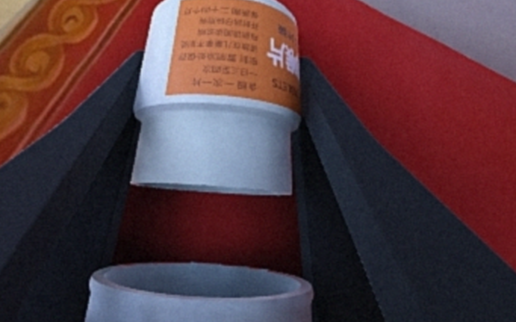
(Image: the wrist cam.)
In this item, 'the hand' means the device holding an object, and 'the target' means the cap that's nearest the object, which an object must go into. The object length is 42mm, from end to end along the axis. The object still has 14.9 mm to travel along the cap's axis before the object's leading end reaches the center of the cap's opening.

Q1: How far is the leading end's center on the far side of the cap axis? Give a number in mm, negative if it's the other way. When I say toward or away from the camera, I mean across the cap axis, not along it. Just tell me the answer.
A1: +2.3

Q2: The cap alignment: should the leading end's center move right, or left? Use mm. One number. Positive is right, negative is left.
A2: -0.4
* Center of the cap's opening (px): [203, 276]
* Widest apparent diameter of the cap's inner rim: 197 px
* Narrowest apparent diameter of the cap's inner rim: 33 px
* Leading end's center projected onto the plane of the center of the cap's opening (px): [205, 275]
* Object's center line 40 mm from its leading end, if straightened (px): [223, 27]
